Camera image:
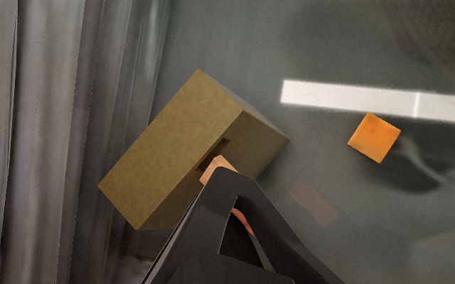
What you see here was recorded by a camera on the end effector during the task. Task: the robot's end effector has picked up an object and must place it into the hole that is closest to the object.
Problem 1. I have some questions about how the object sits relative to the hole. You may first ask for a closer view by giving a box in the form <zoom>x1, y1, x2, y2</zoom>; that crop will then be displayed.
<zoom>140, 110, 240, 210</zoom>
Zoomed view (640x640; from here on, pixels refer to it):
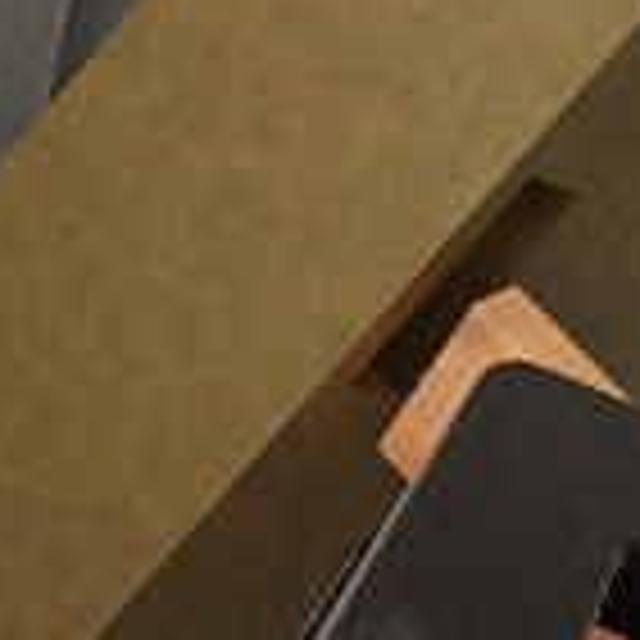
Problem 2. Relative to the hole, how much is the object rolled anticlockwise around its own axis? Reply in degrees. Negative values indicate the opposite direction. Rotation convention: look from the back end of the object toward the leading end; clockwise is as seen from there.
24
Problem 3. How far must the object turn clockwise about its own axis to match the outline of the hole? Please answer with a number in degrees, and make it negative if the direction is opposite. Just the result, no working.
24
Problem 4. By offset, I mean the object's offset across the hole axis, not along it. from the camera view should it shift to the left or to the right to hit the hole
to the right
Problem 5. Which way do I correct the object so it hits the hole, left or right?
right
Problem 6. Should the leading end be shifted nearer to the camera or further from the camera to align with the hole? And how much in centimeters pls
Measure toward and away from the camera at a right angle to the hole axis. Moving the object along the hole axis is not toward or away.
0.18 cm further
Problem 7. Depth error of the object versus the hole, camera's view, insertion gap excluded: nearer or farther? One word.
nearer
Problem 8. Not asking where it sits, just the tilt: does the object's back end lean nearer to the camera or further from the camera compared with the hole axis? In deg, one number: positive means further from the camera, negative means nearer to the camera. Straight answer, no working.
3
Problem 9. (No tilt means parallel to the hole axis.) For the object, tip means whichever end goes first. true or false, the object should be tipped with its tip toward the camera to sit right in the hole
false
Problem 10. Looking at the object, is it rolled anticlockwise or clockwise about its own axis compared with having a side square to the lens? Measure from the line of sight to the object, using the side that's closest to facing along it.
Anticlockwise
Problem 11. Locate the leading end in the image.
x=445, y=367
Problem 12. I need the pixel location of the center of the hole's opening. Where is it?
x=465, y=289
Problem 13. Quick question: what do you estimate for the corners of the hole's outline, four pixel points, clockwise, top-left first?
x=532, y=175, x=579, y=196, x=400, y=397, x=346, y=386
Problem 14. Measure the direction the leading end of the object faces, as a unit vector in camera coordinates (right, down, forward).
[-0.69, -0.67, 0.28]
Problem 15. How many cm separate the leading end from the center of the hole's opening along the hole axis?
0.30 cm
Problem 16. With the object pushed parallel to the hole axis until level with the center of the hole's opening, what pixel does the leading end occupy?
x=409, y=329
